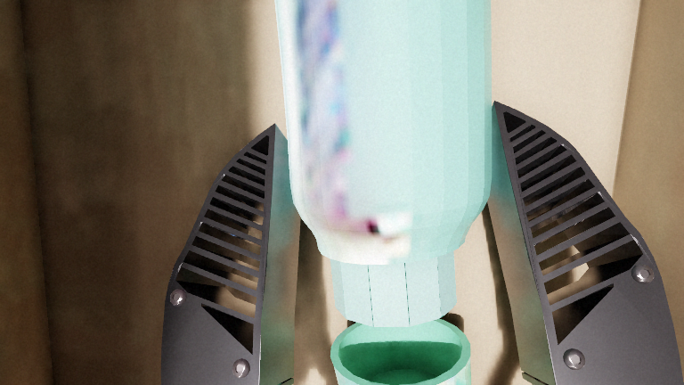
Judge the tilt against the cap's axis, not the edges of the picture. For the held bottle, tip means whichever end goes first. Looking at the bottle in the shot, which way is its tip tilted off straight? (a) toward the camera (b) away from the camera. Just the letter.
a
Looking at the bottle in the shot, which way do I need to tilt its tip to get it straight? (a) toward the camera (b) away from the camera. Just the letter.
b
